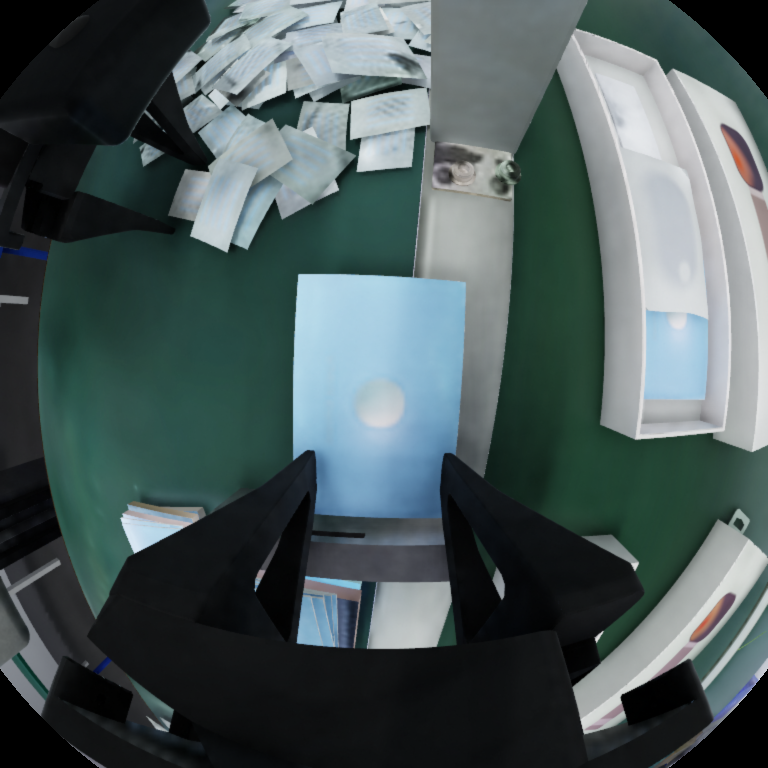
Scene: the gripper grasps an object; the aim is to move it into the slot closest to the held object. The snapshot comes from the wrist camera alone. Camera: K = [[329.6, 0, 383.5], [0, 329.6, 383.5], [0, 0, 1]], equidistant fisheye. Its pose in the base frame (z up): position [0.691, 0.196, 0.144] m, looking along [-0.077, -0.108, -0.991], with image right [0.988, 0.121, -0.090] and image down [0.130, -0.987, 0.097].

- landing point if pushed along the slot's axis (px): (372, 532)
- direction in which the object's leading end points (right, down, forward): [-0.05, 0.99, 0.10]
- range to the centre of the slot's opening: 13.5 cm
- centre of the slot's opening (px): (289, 530)

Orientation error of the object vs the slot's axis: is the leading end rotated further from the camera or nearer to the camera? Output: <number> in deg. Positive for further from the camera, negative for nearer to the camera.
1

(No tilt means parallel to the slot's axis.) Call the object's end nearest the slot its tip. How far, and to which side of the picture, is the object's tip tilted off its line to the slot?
5° to the left

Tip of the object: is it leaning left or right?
Left.

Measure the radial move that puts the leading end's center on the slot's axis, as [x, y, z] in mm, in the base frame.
[-32.0, -5.2, 2.8]
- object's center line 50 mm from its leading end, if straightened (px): (365, 382)
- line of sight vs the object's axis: 61°
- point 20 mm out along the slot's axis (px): (282, 484)

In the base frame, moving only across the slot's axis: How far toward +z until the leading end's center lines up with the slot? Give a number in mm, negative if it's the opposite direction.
3

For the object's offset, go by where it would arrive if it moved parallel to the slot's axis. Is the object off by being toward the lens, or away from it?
Toward the lens, 7 mm.

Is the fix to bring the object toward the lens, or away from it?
Away from the lens, 7 mm.
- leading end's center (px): (371, 516)

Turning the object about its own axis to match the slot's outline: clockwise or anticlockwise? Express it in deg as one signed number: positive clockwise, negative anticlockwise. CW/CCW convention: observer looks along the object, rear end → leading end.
7

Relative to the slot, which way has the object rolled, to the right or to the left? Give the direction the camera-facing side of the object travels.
right

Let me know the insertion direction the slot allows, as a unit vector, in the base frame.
[0.16, -0.99, 0.00]
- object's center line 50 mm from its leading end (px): (377, 382)
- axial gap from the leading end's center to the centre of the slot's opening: 7 mm
